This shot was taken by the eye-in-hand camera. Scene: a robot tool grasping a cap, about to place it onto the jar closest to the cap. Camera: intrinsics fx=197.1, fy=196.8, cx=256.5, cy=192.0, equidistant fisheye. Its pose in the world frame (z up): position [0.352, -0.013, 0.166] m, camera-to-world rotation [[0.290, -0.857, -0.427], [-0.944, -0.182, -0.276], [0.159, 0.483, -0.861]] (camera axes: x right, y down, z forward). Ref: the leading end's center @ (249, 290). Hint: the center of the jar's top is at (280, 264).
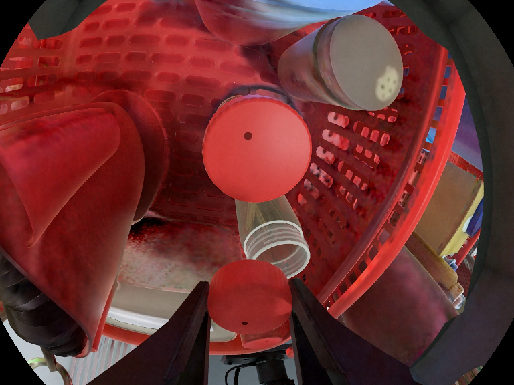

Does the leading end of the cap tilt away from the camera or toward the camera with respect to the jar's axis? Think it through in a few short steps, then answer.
If it were straight, the cap would be seen about 58° from end-on
It's seen about 45° from end-on
Its tail end leans 58 - 45 = 13° toward the camera, so its leading end points away from the camera
Answer: away
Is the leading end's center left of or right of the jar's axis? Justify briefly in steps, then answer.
Leading end at (249, 290), jar at (280, 264)
Gap along the axis ≈ 7.9 mm
Pushed straight on, it lands at (247, 278)
Its miss has a component of 35.7 px left
Scale that way ≈ 1.81 px/mm
Offset = 35.7 / 1.81 = 19.7 mm
Answer: left
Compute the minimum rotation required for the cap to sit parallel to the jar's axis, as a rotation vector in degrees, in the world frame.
[10, -10, 0]
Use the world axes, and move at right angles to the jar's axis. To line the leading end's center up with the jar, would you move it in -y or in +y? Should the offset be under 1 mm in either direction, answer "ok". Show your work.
Move right ≈ 19.8 mm, along [0.45, -0.90, 0.00]
Move away from the camera ≈ -6.2 mm, along [-0.90, -0.45, 0.00]
y: 19.8 × -0.9 + -6.2 × -0.45 = -15.0 mm
Answer: -y
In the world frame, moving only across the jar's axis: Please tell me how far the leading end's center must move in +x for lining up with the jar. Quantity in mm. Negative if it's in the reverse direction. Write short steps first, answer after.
Move right ≈ 19.8 mm, along [0.45, -0.90, 0.00]
Move away from the camera ≈ -6.2 mm, along [-0.90, -0.45, 0.00]
x: 19.8 × 0.45 + -6.2 × -0.9 = 14.5 mm
Answer: 14.5
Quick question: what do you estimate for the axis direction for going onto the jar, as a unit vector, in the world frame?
[0.00, 0.00, -1.00]
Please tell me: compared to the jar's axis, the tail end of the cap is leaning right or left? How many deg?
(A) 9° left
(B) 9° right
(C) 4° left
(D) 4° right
C
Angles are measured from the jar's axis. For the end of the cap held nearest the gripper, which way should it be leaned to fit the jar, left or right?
right
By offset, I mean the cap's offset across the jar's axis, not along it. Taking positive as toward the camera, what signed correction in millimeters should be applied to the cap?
+6.2 mm
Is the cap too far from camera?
Yes
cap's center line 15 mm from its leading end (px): (250, 310)
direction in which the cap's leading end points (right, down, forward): [-0.05, -0.28, 0.96]
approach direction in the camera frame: [-0.16, -0.48, 0.86]
